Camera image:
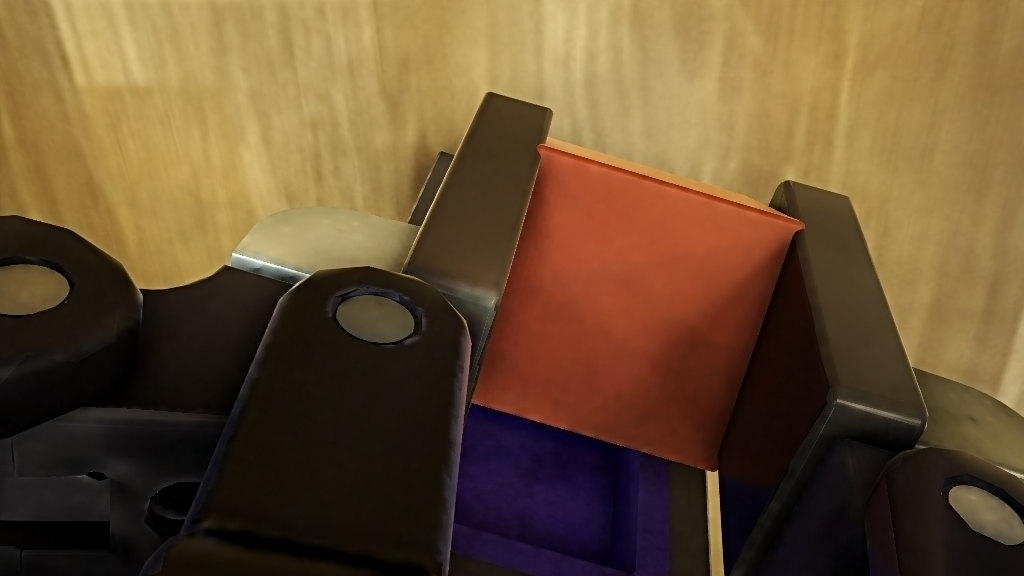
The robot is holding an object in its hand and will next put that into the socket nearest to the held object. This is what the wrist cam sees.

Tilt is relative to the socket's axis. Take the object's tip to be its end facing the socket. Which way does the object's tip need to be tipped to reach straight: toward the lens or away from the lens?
Away from the lens, by 22.9°.
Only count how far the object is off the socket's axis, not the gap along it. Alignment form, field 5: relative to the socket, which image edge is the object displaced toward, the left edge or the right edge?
Right edge
